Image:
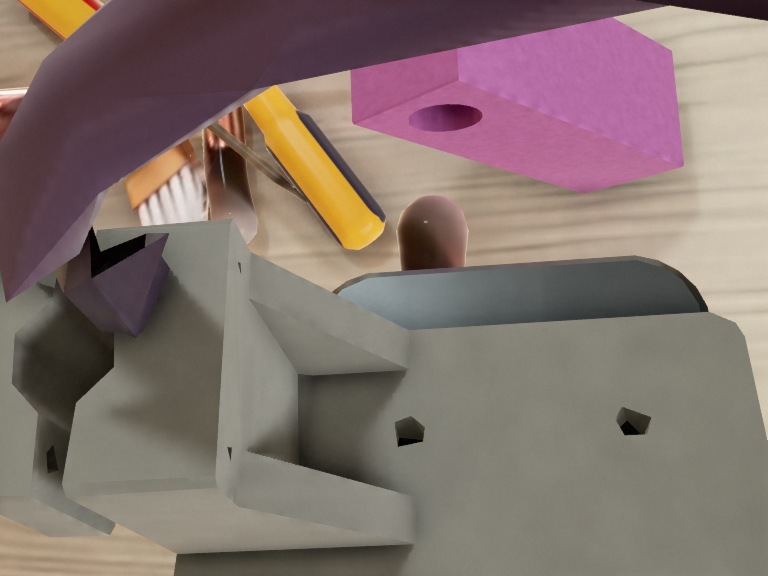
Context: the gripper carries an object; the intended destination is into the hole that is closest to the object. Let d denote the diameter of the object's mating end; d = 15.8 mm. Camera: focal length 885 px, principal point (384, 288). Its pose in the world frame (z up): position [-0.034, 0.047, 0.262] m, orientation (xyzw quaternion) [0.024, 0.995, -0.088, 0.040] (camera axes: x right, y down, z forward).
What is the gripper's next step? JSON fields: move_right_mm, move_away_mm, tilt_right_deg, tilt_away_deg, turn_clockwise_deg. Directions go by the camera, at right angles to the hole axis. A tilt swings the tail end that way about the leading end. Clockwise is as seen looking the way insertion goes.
{"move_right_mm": 4.2, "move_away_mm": -0.1, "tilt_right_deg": -1, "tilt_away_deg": 7, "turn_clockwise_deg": 0}
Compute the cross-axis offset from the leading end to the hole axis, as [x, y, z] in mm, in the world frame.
[-4.2, 0.0, 0.1]
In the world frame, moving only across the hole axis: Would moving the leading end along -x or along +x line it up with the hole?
-x
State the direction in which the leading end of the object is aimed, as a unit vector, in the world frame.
[0.01, -0.99, -0.12]
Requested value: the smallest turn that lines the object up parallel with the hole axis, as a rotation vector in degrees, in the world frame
[-7, 0, -1]
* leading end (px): (430, 197)
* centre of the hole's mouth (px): (445, 118)
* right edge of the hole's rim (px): (482, 115)
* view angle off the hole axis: 69°
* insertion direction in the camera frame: [-0.04, -0.98, 0.18]
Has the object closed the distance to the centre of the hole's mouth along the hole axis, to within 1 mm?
no
